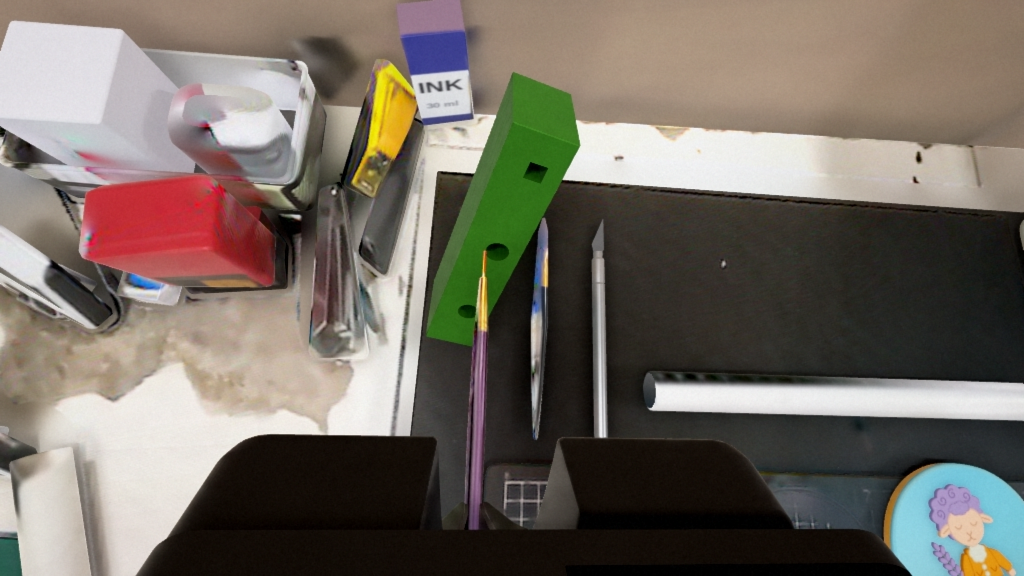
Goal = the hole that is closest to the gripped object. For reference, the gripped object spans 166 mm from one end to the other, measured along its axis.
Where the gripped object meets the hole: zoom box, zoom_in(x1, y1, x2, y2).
zoom_in(400, 180, 540, 320)
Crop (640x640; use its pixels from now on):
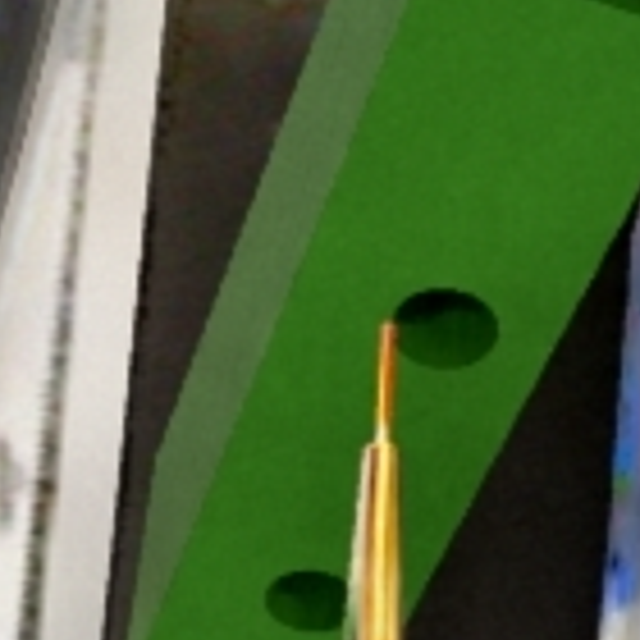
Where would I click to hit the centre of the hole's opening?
[444, 329]
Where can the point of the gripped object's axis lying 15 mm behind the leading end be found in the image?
[382, 468]
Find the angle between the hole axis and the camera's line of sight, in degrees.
42°
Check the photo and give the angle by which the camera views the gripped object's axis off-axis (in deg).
56°
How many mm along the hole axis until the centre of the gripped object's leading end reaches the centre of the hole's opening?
11.5 mm
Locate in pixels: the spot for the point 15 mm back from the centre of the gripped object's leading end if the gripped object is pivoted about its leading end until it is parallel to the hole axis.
[382, 443]
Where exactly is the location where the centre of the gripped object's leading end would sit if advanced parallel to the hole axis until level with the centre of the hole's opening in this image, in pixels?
[393, 244]
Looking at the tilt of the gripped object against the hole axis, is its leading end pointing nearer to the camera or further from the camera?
nearer
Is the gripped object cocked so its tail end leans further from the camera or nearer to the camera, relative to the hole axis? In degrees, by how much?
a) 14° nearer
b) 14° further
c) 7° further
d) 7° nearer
b
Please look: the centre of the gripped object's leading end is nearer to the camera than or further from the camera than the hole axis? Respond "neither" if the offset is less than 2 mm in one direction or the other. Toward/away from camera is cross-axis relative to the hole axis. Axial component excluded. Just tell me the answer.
nearer
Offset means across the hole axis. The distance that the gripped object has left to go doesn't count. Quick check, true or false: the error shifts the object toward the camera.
True
